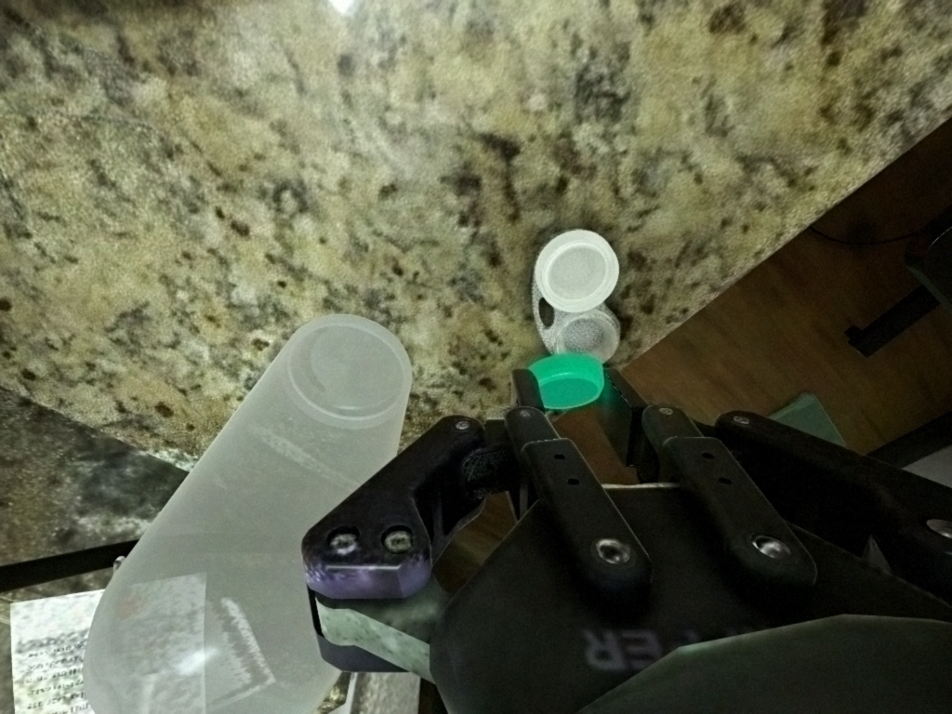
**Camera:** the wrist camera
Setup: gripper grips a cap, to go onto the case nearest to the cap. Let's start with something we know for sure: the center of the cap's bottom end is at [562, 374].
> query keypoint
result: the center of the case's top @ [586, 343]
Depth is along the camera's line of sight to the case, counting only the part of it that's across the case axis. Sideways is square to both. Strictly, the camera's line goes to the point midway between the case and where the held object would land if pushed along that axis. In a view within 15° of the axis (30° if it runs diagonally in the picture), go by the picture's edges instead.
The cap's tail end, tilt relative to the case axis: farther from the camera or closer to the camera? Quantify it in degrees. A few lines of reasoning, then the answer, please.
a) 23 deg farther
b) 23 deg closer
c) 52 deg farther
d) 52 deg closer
Leading end at [562, 374]
10 mm back along its center line: [566, 396]
If it were straight, that would be at [567, 389]
The difference has a component of 8.1 px farther from the camera
At about 2.06 px/mm, that's 8.1 / 2.06 = 3.9 mm
Its tail end leans asin(3.9 / 10) = 23° that way, so its leading end points closer to the camera
Answer: a
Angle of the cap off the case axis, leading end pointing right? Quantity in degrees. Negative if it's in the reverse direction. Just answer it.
11
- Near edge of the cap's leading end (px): [550, 355]
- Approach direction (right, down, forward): [-0.02, -0.53, 0.85]
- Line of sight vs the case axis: 34 deg
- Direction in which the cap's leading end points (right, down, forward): [-0.02, -0.85, 0.53]
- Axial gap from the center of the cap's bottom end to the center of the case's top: 16.4 mm
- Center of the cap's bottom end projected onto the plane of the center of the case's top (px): [555, 352]
